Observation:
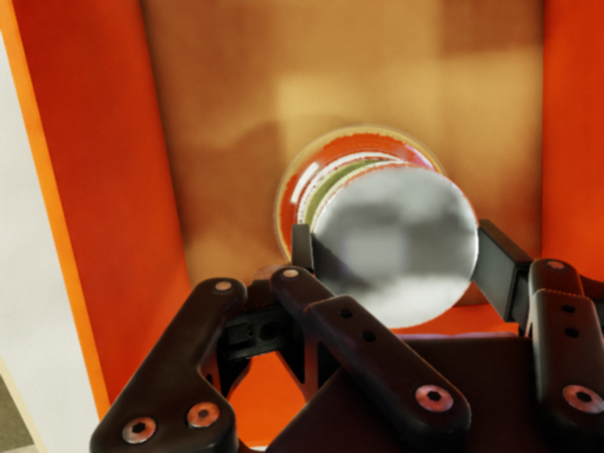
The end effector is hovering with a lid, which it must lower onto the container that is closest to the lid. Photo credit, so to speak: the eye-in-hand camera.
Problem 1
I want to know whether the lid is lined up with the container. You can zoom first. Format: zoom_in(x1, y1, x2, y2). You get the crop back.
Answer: zoom_in(240, 80, 530, 370)
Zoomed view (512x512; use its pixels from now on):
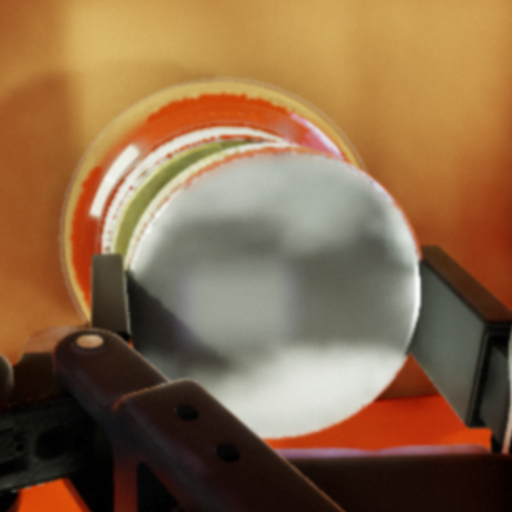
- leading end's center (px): (263, 285)
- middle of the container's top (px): (232, 264)
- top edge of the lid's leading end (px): (269, 142)
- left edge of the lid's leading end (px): (122, 285)
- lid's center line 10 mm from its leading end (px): (272, 296)
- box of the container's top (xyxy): [105, 136, 362, 384]
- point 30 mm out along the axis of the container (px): (254, 300)
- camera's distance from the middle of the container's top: 17.4 cm
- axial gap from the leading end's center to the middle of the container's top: 2.7 mm
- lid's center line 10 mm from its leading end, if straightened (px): (271, 297)
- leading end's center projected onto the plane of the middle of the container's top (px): (261, 282)
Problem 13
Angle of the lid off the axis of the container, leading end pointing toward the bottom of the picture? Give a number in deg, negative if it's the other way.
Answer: 2
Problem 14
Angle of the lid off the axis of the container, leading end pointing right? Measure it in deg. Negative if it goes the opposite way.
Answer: -1
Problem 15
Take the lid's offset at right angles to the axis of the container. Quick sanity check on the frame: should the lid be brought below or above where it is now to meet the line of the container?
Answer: Above
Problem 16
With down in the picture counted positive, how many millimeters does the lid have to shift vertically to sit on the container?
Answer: -4.1 mm
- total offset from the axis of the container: 7.9 mm
